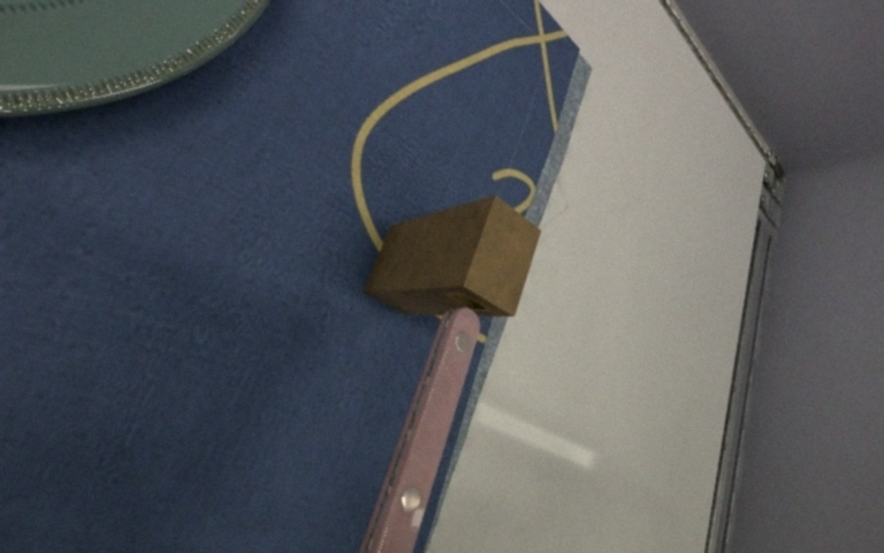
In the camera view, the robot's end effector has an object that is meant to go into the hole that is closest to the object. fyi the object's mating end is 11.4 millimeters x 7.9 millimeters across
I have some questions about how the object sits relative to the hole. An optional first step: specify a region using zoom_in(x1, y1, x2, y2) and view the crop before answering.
zoom_in(390, 240, 550, 400)
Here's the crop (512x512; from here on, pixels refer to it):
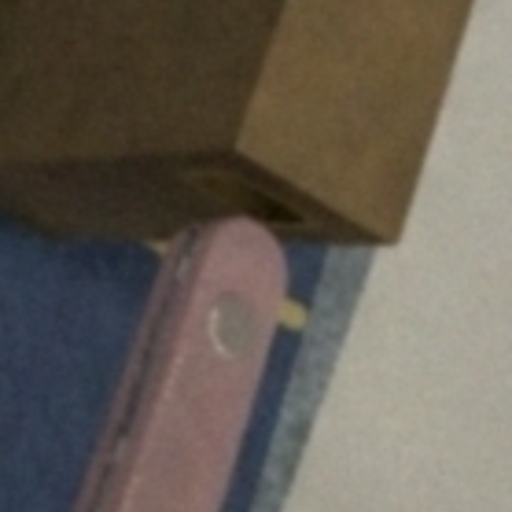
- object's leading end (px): (240, 229)
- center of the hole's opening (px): (248, 199)
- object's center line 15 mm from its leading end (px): (196, 360)
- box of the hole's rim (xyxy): [181, 174, 314, 223]
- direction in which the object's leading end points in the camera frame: [0.31, -0.82, 0.48]
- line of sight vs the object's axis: 64.6°
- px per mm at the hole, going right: 9.4
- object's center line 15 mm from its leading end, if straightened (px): (192, 366)
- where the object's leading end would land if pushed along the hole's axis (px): (254, 188)
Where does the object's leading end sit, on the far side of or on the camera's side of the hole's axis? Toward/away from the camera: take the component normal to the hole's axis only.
camera's side
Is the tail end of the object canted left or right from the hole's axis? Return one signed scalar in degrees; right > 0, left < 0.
0.8
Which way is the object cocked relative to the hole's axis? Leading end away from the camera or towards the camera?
away
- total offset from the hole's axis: 4.8 mm
